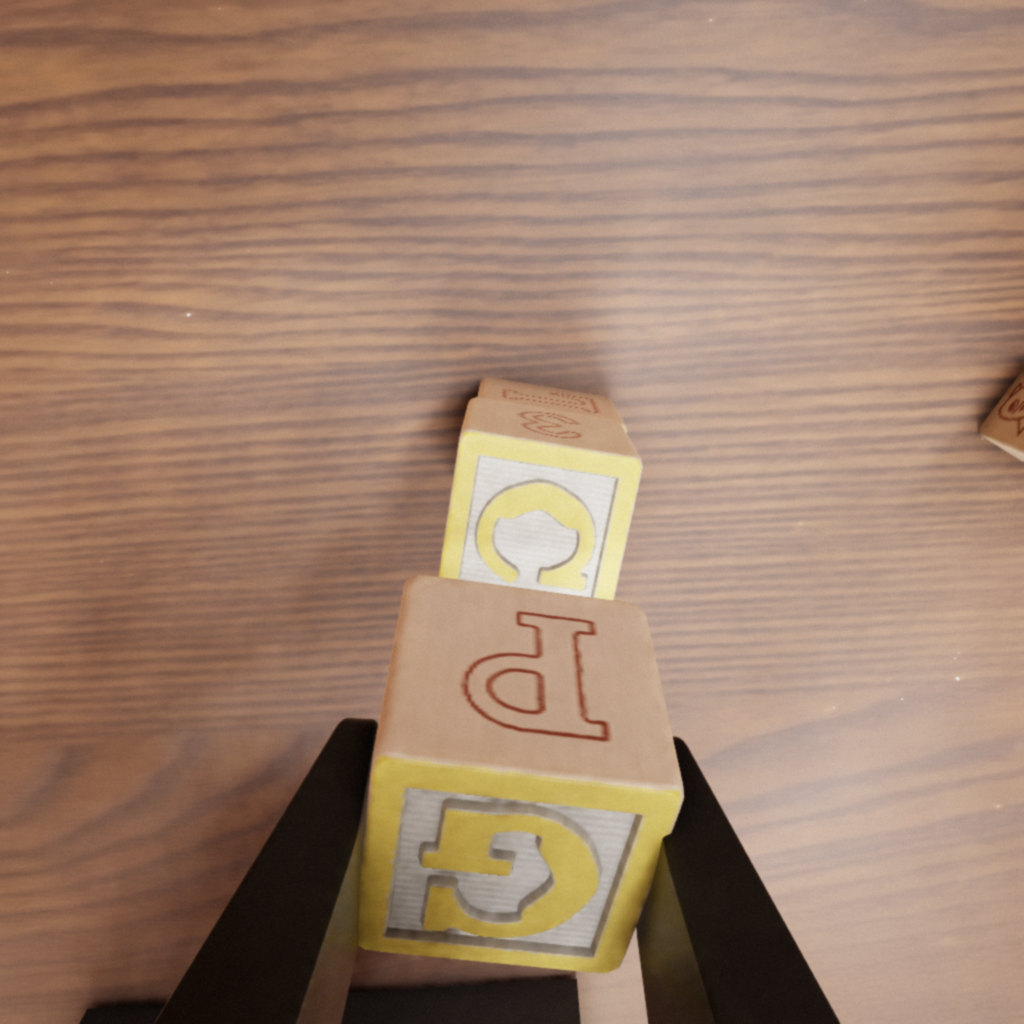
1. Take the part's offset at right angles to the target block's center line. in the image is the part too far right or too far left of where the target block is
too far left

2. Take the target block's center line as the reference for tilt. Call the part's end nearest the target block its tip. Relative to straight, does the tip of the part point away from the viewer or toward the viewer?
toward

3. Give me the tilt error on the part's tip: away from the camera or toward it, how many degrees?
Toward the camera, 13°

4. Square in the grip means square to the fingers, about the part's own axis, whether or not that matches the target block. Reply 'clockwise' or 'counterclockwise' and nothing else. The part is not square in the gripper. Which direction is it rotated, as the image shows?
clockwise

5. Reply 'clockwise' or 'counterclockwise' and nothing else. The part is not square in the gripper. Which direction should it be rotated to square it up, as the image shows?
counterclockwise

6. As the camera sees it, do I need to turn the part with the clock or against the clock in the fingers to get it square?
against

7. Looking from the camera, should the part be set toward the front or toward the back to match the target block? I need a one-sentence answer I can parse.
It should be set toward the front.

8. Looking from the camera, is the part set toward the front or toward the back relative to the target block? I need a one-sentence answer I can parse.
It is set toward the back.

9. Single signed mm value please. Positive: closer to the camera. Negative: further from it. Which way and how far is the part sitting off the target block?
-8.7
